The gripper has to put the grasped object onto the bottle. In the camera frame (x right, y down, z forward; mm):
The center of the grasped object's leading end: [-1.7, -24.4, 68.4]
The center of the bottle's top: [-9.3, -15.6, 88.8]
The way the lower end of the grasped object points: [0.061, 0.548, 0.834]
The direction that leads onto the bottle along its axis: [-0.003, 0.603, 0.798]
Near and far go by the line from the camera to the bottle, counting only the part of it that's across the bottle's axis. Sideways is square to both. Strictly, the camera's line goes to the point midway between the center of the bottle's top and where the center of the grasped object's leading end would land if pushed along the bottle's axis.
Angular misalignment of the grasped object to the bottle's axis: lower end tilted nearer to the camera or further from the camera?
Further
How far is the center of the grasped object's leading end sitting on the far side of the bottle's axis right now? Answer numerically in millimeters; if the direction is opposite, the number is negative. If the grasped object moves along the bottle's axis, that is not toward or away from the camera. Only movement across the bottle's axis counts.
-5.9
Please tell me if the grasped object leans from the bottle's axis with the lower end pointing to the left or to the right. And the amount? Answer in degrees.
Right, 4°
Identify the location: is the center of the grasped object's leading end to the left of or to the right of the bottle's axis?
Right
